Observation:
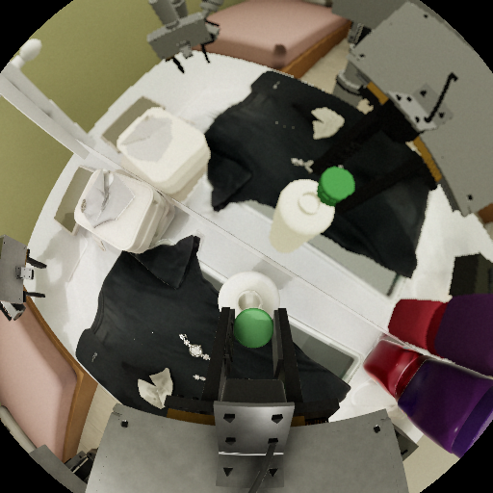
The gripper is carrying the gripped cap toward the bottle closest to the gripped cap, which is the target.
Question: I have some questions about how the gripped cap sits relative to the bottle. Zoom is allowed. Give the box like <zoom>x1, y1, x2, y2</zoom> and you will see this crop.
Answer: <zoom>220, 270, 320, 370</zoom>
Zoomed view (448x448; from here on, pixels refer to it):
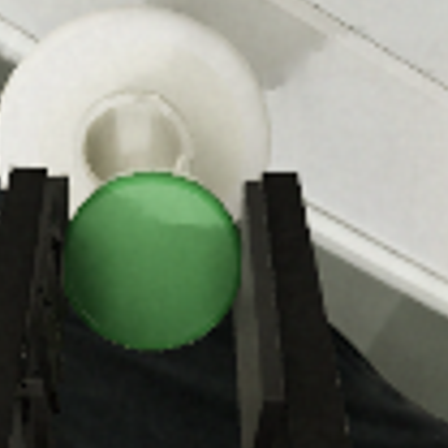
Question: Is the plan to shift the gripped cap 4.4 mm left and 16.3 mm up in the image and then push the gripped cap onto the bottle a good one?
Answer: Not yet. Swing the gripped cap's tail end 6° down in the image, pivoting on its leading end. Then make that move, and guide it straight on.
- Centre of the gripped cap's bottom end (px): [151, 245]
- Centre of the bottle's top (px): [131, 152]
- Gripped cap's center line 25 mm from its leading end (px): [151, 263]
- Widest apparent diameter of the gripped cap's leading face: 162 px
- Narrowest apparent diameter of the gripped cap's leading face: 156 px
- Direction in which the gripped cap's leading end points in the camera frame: [0.03, 0.25, 0.97]
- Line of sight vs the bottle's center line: 8°
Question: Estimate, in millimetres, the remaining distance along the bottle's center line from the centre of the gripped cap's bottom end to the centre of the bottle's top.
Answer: Hard to tell from nearly end-on: roughly 12 to 33 mm. A side view would help.
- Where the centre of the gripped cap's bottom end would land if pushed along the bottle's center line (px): [152, 225]
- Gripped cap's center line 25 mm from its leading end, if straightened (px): [151, 277]
